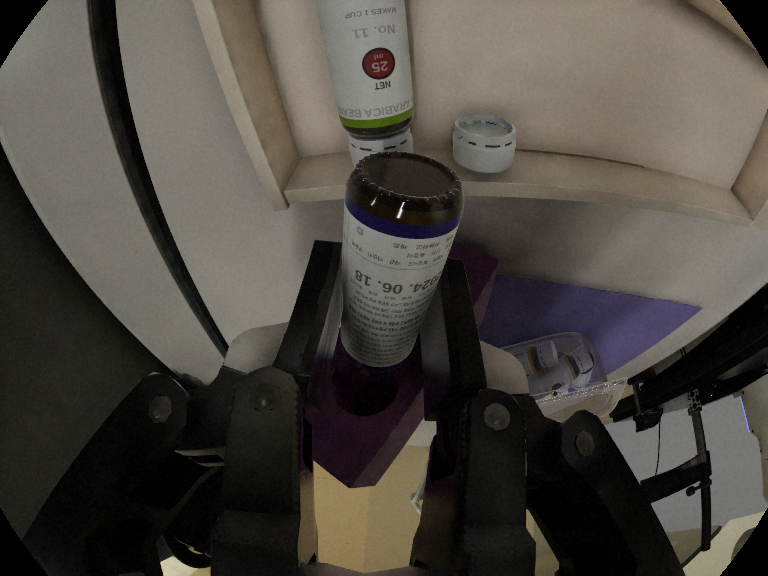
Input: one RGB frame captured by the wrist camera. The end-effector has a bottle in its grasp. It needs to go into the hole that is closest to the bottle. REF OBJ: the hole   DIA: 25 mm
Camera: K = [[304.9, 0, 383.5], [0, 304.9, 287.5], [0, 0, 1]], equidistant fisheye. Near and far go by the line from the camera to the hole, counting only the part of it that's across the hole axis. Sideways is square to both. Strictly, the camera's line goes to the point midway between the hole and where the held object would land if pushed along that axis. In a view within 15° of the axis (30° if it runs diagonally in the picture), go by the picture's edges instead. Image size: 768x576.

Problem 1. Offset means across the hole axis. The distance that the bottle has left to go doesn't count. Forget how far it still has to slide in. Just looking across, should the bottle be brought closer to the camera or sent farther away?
closer
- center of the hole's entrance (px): (364, 382)
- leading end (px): (374, 354)
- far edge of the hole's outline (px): (351, 354)
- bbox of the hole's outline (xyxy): [331, 351, 399, 415]
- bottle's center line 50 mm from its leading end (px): (394, 248)
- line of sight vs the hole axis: 21 degrees
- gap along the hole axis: 4.5 mm
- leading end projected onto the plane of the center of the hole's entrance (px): (375, 358)
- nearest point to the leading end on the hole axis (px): (362, 378)
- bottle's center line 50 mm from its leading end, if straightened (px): (341, 263)
